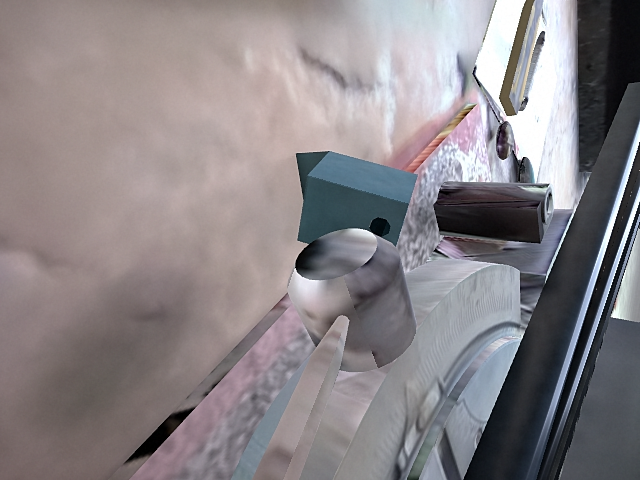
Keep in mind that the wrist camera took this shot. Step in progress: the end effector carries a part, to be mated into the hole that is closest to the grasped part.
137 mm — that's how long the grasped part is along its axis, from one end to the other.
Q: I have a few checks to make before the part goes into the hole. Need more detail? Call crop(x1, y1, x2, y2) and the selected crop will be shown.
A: crop(270, 120, 570, 420)
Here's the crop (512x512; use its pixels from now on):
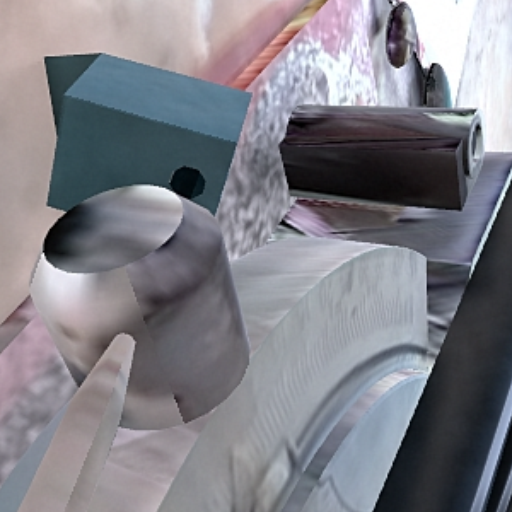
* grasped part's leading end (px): (125, 342)
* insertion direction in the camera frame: [0.30, -0.47, 0.83]
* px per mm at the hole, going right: 3.8
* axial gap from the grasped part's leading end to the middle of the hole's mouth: 70.3 mm
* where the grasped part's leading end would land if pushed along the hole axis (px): (191, 174)
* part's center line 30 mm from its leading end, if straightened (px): (74, 468)

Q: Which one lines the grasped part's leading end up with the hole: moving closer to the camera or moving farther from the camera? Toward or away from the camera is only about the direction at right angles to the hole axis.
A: farther

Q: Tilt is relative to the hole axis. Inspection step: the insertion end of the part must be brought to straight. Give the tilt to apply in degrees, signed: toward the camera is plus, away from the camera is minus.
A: 4°

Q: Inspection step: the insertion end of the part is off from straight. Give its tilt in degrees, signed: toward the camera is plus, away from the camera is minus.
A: -4°
